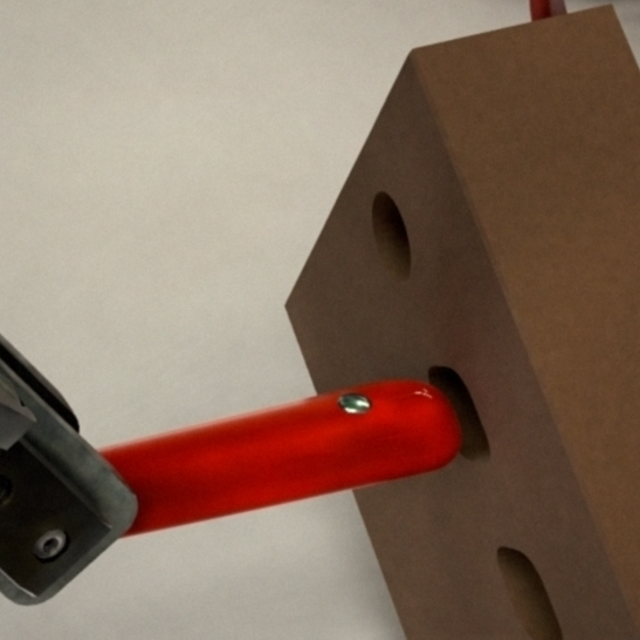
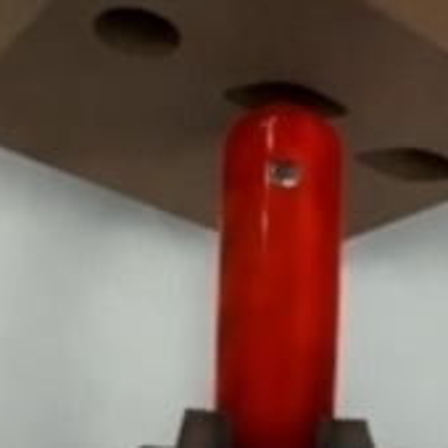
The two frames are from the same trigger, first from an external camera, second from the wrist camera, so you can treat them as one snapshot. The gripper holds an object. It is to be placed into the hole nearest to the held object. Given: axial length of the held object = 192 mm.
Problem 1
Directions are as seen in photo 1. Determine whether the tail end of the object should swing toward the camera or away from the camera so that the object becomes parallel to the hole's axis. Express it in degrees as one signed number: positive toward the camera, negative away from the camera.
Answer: -8

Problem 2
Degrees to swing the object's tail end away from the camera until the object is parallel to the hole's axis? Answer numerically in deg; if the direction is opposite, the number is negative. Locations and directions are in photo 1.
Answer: 8

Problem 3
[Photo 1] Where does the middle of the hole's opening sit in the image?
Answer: [458, 413]

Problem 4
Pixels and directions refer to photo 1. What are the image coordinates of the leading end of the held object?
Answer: [450, 415]

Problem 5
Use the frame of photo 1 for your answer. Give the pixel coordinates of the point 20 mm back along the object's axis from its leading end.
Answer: [330, 444]

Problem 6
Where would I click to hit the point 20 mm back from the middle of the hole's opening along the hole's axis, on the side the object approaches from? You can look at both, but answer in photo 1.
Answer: [332, 447]

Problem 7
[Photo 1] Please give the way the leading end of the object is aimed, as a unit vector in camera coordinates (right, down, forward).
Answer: [0.88, -0.19, 0.44]

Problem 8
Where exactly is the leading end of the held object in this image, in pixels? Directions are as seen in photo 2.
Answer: [285, 109]

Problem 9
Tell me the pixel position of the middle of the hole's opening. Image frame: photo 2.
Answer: [285, 102]

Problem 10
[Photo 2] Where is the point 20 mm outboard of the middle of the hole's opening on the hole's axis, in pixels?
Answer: [268, 209]

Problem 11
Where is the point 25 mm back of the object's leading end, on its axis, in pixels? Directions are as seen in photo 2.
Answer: [280, 239]

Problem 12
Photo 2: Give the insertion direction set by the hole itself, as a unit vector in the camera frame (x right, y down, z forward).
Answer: [0.15, -0.93, 0.35]

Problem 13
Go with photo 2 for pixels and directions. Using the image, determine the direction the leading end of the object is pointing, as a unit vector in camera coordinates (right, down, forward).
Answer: [0.05, -0.89, 0.45]

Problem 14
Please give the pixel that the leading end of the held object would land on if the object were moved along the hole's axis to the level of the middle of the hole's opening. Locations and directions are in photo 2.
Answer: [286, 102]

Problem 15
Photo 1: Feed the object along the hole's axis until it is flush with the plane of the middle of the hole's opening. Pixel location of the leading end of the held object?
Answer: [459, 412]
